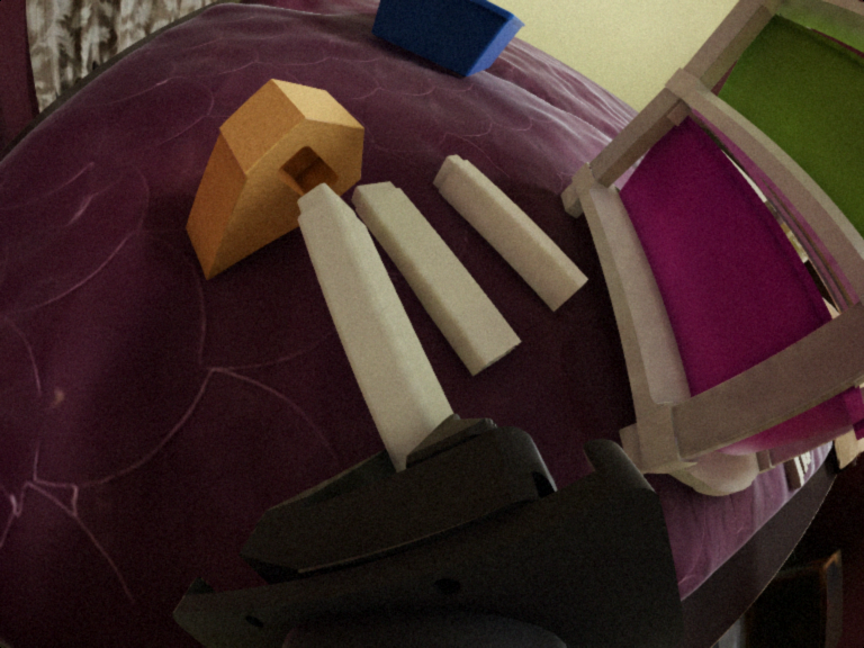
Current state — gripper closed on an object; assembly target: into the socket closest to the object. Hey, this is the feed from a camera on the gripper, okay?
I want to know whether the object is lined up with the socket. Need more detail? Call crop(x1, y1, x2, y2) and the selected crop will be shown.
crop(110, 0, 560, 450)
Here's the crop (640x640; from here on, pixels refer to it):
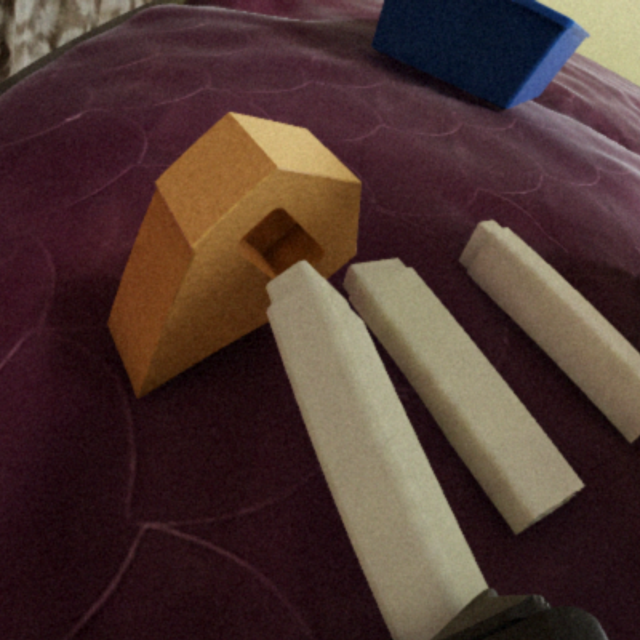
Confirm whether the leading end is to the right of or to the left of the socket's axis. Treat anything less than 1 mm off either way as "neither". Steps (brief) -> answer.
Leading end at (309,295), socket at (283,250)
Gap along the axis ≈ 25.4 mm
Pushed straight in, it lands at (277,252)
Its miss has a component of 5.7 px to the left
Scale that way ≈ 2.69 px/mm
Offset = 5.7 / 2.69 = 2.1 mm
=> Left
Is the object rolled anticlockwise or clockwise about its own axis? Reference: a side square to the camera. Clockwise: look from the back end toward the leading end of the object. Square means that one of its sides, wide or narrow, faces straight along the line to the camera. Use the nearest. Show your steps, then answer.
Across its leading end, its midline runs from (290,307) to (328,282)
Square to the camera, that would run from (287,304) to (330,286)
So it's rolled about 18° anticlockwise
=> Anticlockwise
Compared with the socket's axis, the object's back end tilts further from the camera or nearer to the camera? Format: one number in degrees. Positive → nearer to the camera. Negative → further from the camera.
4
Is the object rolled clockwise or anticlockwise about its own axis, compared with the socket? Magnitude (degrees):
0 degrees
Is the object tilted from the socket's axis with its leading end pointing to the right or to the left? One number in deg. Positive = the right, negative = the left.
11
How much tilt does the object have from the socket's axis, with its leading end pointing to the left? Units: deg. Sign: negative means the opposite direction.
-11
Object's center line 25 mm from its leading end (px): (330,349)
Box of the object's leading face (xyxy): [263, 258, 349, 326]
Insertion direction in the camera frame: [-0.59, -0.77, 0.22]
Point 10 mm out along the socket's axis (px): (294,266)
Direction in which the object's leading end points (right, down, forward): [-0.42, -0.86, 0.29]
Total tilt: 12 degrees
